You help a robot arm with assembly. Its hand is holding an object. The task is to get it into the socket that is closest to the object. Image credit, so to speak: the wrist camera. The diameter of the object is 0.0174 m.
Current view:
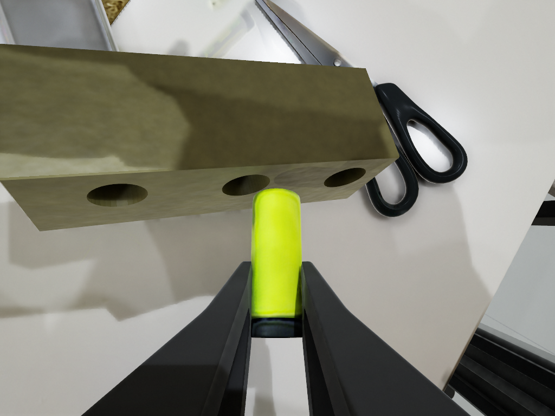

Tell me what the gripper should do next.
Swing the object's rear end 13 degrees to the right and 3 degrees away from the viewer, pivoting on its leading end. Move the object 10.0 mm to the left and 4.1 mm away from the viewer. Then push it straight in.
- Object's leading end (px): (276, 196)
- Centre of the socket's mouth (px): (246, 185)
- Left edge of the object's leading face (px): (253, 197)
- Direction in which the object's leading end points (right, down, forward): [0.00, -0.93, 0.36]
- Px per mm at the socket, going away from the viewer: 1.0
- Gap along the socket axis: 8.6 mm
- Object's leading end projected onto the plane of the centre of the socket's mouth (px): (271, 175)
